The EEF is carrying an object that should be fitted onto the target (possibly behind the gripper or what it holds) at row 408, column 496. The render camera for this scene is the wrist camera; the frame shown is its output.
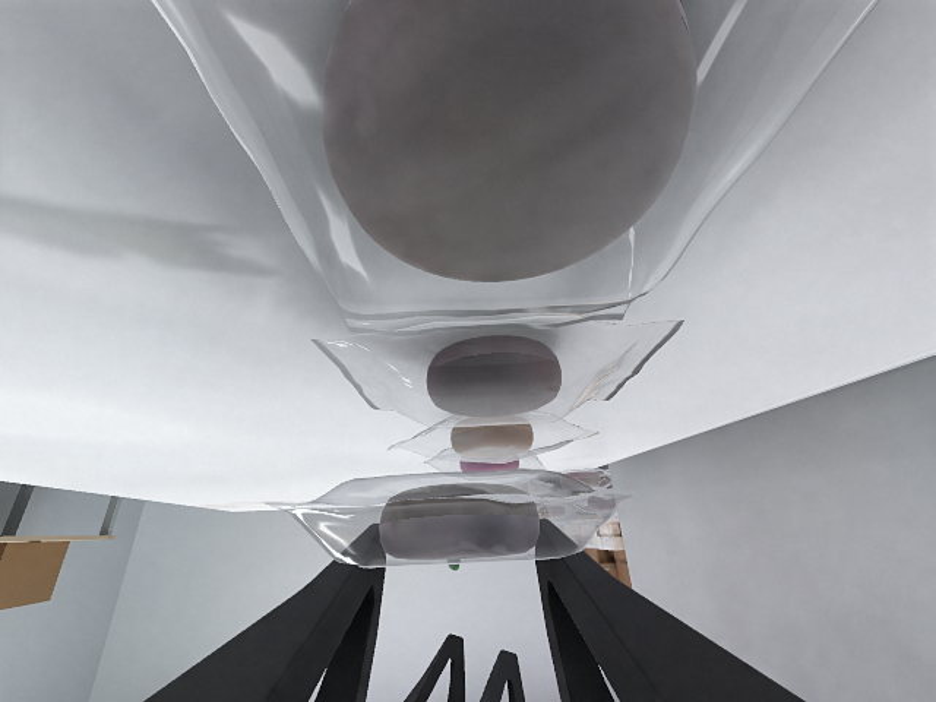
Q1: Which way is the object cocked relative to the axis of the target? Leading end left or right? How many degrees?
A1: 0°
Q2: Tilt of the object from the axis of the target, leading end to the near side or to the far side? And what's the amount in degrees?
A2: 4° to the far side
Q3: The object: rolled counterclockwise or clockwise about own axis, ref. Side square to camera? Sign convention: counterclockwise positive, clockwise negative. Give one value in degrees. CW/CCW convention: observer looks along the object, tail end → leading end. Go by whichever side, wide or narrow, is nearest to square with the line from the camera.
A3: +2
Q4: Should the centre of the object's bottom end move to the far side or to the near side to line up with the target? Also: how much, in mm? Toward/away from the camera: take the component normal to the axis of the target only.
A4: 1 mm to the far side
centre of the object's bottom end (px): [458, 487]
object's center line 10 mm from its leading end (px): [459, 527]
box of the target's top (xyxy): [402, 375, 598, 431]
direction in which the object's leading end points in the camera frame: [-0.04, -0.87, 0.48]
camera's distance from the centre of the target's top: 11.9 cm
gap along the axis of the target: 22 mm
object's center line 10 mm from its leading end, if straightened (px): [459, 527]
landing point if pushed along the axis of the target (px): [456, 410]
